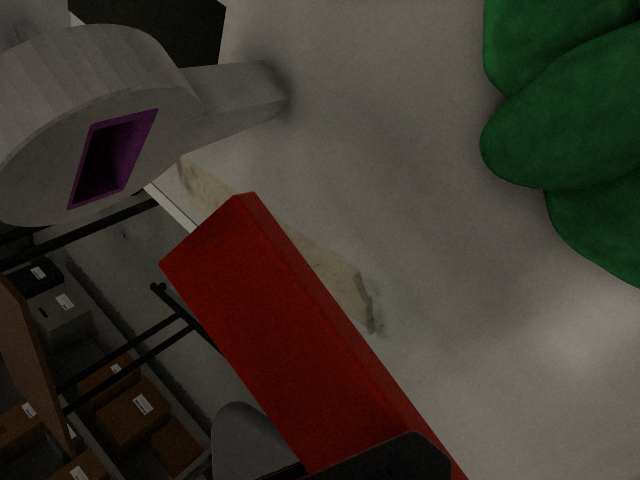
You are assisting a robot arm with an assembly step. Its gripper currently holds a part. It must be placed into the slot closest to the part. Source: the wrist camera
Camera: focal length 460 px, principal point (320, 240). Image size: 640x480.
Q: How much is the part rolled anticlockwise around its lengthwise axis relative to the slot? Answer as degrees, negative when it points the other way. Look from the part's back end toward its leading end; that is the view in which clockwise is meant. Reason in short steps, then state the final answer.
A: Across its leading end, its midline runs from (168, 258) to (244, 191)
Matched to the slot, that would run from (186, 250) to (227, 197)
So it's rolled about 25° clockwise
Answer: -25
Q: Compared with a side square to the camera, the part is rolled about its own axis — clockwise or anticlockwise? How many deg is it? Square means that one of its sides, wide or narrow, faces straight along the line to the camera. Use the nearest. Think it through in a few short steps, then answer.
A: Across its leading end, its midline runs from (168, 258) to (244, 191)
Square to the camera, that would run from (154, 261) to (252, 193)
So it's rolled about 32° anticlockwise
Answer: 32° anticlockwise
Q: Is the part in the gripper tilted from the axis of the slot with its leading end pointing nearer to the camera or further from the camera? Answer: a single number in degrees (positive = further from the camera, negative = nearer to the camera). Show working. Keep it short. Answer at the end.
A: If it were straight, the part would be seen about 78° from end-on
It's seen about 78° from end-on
Its back end leans 78 - 78 = 0°
Answer: 0
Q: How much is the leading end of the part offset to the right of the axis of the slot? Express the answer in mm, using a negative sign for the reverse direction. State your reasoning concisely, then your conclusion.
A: Leading end at (204, 226), slot at (109, 163)
Gap along the axis ≈ 26.6 mm
Pushed straight in, it lands at (144, 142)
Its miss has a component of 41.2 px to the right
Scale that way ≈ 4.09 px/mm
Offset = 41.2 / 4.09 = 10.1 mm
Answer: 10.1
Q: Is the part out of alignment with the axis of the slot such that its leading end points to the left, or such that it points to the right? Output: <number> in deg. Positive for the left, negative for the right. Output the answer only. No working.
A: 1
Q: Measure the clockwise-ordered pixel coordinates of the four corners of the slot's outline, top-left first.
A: (93, 130), (152, 115), (121, 187), (71, 205)
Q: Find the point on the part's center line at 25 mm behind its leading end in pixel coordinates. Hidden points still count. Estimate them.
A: (263, 306)
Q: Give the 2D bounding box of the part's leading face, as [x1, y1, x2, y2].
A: [155, 189, 254, 263]
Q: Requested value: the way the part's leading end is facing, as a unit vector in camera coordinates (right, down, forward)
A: [-0.60, -0.80, 0.04]
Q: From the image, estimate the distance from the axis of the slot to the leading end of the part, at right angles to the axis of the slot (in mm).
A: 10.1
